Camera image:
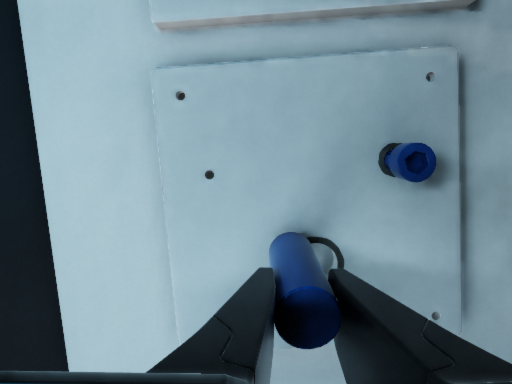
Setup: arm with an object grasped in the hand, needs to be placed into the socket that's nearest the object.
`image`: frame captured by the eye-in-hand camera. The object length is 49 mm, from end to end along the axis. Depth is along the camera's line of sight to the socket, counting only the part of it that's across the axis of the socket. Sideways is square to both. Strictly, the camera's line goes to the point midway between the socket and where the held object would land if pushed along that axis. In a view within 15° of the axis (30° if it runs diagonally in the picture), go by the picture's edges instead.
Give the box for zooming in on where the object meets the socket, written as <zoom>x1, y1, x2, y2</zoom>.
<zoom>180, 150, 370, 340</zoom>
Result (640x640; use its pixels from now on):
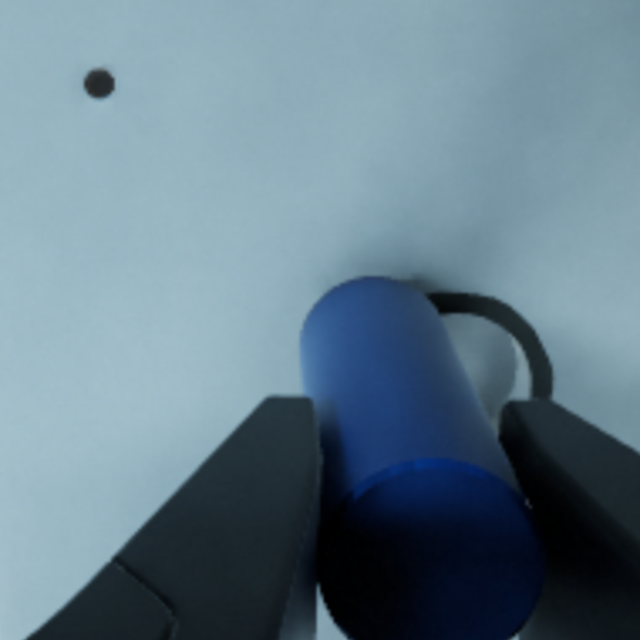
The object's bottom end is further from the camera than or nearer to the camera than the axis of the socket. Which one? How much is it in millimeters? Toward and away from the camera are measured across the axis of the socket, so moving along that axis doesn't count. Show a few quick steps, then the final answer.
Leading end at (372, 346), socket at (456, 387)
Gap along the axis ≈ 4.6 mm
Pushed straight in, it lands at (368, 335)
Its miss has a component of 84.4 px nearer to the camera
Scale that way ≈ 8.65 px/mm
Offset = 84.4 / 8.65 = 9.8 mm
=> 9.8 mm nearer
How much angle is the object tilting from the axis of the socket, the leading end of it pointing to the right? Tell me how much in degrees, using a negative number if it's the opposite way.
+2
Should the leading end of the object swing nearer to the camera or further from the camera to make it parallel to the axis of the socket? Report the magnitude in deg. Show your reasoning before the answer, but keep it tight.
If it were straight, the object would be seen about 17° from end-on
It's seen about 19° from end-on
Its tail end leans 19 - 17 = 2° further from the camera, so its leading end points nearer to the camera
=> 2 degrees further
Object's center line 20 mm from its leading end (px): (391, 414)
